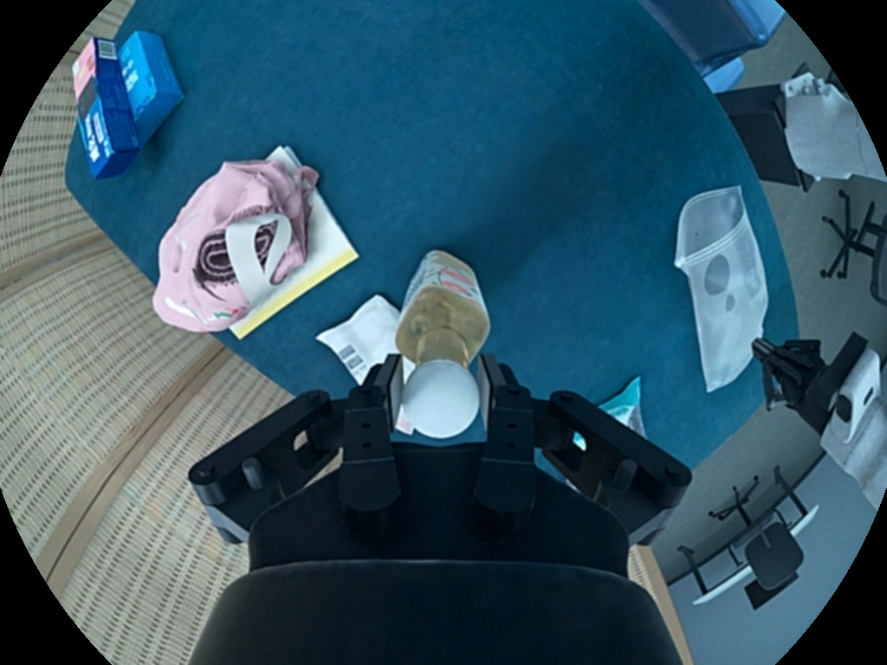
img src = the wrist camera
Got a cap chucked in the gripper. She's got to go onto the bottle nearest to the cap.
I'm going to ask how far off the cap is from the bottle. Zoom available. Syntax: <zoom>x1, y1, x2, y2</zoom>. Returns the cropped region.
<zoom>370, 330, 510, 470</zoom>
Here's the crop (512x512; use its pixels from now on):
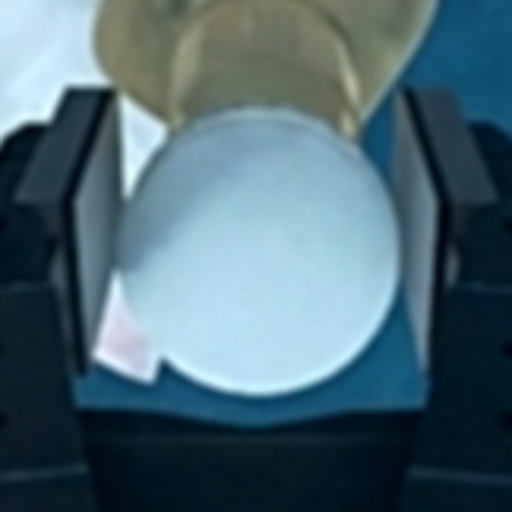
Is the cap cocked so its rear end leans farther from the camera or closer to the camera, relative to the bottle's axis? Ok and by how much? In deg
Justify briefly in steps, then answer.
If it were straight, the cap would be seen about 37° from end-on
It's seen about 8° from end-on
Its rear end leans 37 - 8 = 29° closer to the camera, so its leading end points farther from the camera
Final answer: 29° closer
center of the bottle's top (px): (262, 137)
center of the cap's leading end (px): (258, 236)
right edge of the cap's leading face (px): (393, 235)
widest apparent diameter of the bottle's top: 197 px
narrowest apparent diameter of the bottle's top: 167 px
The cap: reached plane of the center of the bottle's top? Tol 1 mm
no
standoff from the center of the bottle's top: 28.8 mm
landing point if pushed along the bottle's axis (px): (258, 129)
